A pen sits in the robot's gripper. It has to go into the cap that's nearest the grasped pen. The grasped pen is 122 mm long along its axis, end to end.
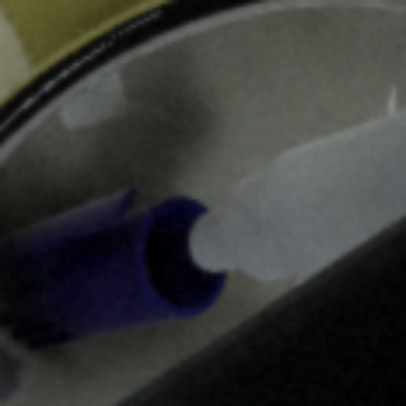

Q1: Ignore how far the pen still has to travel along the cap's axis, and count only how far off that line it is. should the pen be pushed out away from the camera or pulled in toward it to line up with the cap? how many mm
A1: pushed out away from the camera, 4.3 mm

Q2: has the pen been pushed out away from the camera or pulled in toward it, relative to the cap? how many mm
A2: pulled in toward the camera, 4.3 mm

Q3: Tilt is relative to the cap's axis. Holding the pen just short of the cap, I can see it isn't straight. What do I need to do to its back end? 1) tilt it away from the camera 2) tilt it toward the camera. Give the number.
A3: 1

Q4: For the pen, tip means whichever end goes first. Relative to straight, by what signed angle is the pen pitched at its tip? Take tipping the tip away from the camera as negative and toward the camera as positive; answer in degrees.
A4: -4.6°
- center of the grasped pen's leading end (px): (182, 251)
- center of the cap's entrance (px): (184, 255)
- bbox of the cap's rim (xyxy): [144, 205, 222, 307]
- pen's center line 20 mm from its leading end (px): (268, 225)
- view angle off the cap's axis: 36.9°
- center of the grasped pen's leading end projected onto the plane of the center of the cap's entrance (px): (158, 257)
